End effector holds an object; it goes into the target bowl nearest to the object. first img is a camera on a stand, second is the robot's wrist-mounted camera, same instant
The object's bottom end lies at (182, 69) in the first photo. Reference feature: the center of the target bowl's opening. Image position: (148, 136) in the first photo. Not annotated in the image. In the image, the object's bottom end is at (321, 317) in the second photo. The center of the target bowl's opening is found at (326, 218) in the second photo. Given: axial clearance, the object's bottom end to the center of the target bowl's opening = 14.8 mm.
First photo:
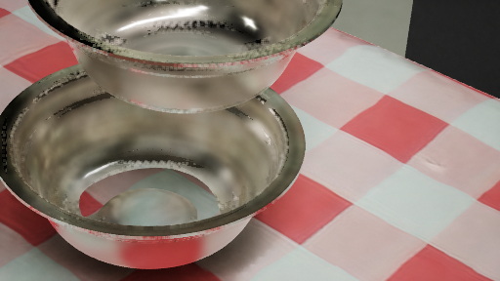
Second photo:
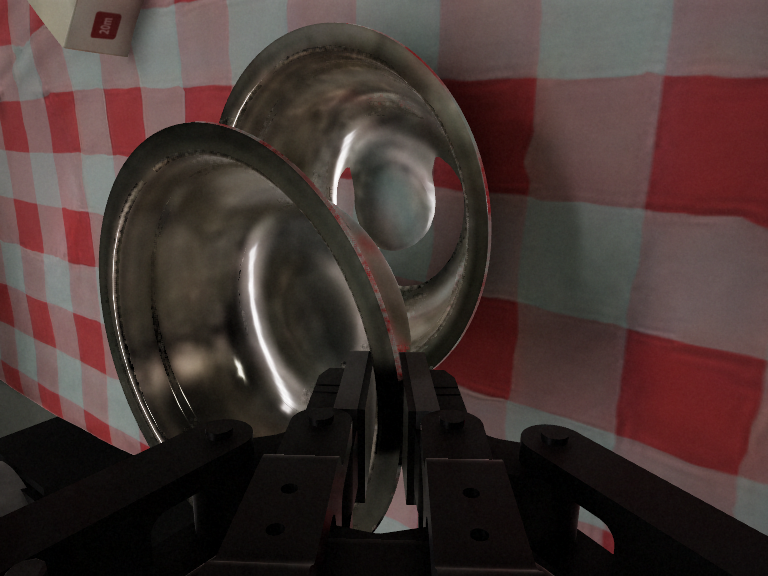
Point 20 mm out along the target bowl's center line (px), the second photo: (286, 226)
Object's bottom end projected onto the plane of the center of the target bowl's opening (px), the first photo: (181, 97)
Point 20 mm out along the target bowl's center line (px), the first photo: (148, 97)
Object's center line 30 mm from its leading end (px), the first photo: (184, 10)
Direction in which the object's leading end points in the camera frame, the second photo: [0.61, -0.23, 0.76]

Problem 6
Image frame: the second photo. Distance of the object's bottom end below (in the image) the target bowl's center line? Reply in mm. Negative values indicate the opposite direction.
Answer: 33.6

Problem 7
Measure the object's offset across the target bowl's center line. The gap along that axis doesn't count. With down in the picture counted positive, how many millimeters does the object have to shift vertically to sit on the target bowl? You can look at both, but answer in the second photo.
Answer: -33.6 mm

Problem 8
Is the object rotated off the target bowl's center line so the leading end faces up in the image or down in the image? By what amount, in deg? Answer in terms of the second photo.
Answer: Up, 1°
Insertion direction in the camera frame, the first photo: [-0.05, 0.81, 0.58]
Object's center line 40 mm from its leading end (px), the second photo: (229, 352)
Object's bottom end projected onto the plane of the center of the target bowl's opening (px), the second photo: (348, 307)

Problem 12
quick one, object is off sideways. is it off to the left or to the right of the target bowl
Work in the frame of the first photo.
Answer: to the right

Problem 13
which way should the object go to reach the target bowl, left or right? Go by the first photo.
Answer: left

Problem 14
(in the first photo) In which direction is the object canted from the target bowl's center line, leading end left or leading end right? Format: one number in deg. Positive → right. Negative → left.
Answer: -1
